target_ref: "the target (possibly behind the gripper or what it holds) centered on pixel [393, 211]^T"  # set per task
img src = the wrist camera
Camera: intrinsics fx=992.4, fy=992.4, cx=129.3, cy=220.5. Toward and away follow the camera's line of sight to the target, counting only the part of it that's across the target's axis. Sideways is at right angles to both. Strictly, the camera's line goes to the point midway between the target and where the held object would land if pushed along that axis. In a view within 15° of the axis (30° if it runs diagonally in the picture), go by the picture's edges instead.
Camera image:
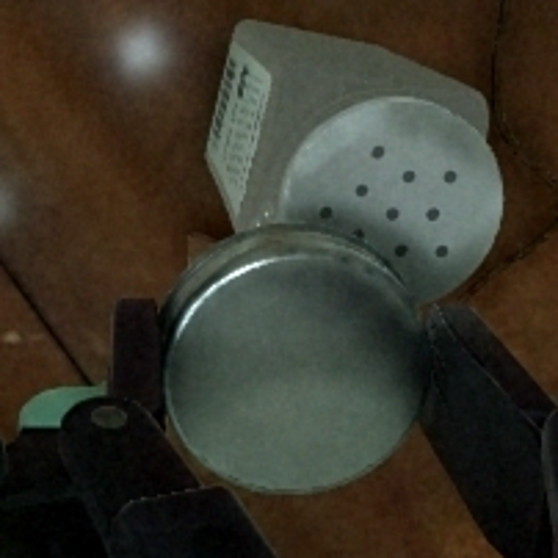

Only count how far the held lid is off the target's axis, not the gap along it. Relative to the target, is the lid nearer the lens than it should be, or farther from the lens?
Farther
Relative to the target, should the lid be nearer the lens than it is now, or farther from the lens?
Nearer
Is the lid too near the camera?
No
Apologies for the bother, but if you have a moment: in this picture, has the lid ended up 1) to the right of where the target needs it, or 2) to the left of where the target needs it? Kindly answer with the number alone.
2
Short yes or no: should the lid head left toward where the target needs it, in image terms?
No
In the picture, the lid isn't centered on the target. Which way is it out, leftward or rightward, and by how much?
Leftward, 27.5 mm
